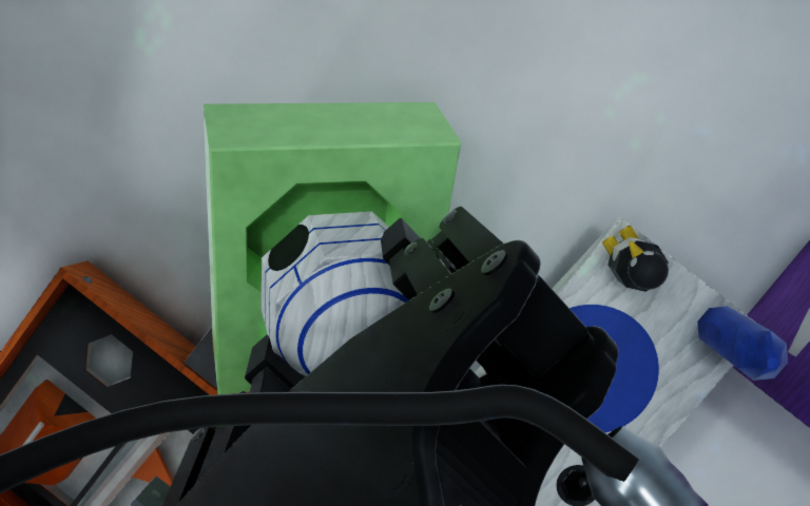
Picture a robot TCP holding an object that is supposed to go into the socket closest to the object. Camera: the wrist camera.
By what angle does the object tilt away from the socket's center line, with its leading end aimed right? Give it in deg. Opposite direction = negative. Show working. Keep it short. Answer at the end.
Leading end at (336, 276)
20 mm back along its center line: (355, 325)
If it were straight, that would be at (352, 328)
The difference has a component of 4.1 px right
At about 4.27 px/mm, that's 4.1 / 4.27 = 1.0 mm
Its tail end leans asin(1.0 / 20) = 3° that way, so its leading end points left
Final answer: -3

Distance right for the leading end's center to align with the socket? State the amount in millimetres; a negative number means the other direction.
-0.2

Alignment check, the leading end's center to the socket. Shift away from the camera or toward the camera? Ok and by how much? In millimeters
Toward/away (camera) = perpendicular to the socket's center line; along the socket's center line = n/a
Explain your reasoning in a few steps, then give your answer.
Leading end at (336, 276), socket at (326, 250)
Gap along the axis ≈ 9.1 mm
Pushed straight in, it lands at (329, 255)
Its miss has a component of 5.9 px away from the camera
Scale that way ≈ 3.0 px/mm
Offset = 5.9 / 3.0 = 2.0 mm
Final answer: Toward, 2.0 mm

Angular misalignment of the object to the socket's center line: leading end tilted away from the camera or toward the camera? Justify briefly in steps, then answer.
If it were straight, the object would be seen about 40° from end-on
It's seen about 38° from end-on
Its tail end leans 40 - 38 = 2° toward the camera, so its leading end points away from the camera
Final answer: Away

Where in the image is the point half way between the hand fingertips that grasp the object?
(349, 307)

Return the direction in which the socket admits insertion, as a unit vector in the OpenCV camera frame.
[-0.26, -0.58, 0.77]
